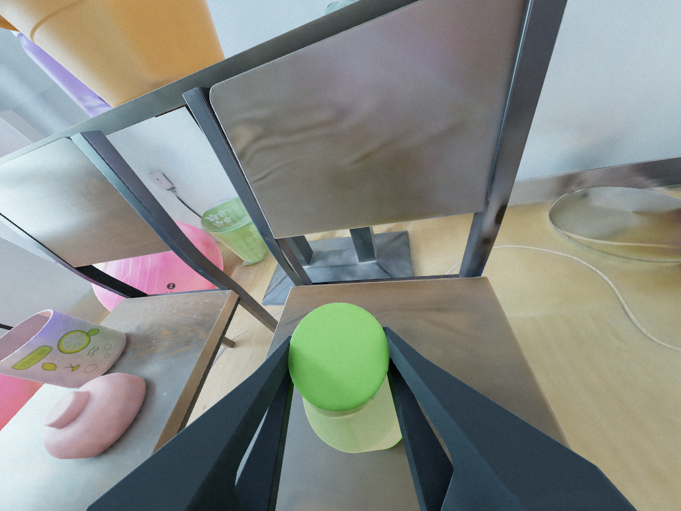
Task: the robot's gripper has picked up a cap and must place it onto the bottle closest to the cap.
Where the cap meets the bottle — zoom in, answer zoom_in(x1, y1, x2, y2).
zoom_in(250, 280, 420, 450)
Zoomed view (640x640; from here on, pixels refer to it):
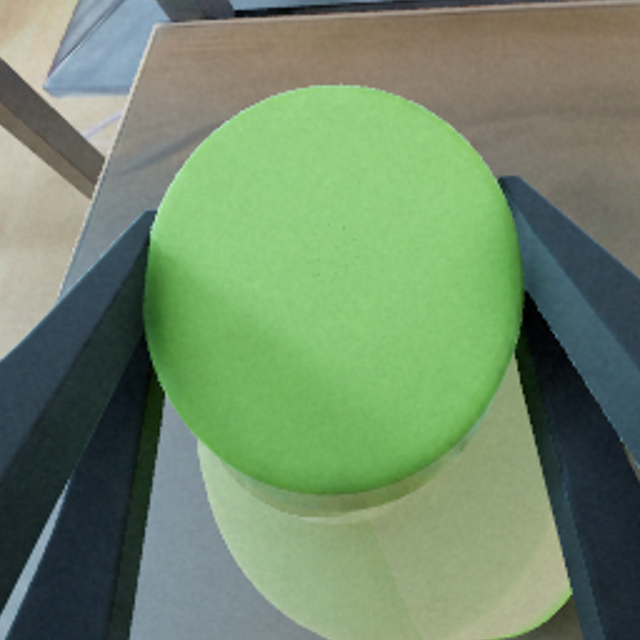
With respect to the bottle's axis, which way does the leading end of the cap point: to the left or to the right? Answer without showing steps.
Left
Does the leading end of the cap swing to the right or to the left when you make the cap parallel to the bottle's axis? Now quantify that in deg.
Right, 12 degrees
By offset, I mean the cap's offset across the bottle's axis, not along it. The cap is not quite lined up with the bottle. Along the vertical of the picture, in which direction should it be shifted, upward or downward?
Downward
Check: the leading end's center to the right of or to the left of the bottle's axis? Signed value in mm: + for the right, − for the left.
4.5
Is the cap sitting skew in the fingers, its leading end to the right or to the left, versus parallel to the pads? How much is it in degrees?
Right, 2 degrees
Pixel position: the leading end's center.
[339, 302]
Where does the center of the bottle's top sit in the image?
[321, 341]
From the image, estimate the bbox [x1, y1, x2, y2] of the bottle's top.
[193, 203, 457, 519]
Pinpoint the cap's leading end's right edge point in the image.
[503, 300]
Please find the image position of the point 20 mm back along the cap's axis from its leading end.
[331, 257]
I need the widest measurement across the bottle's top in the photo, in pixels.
316 px
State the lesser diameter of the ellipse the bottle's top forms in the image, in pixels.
261 px
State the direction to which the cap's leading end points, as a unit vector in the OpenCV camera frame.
[0.05, 0.68, 0.73]
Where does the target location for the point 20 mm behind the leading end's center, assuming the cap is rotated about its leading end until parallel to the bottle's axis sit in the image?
[298, 258]
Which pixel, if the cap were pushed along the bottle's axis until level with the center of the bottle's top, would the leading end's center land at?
[349, 314]
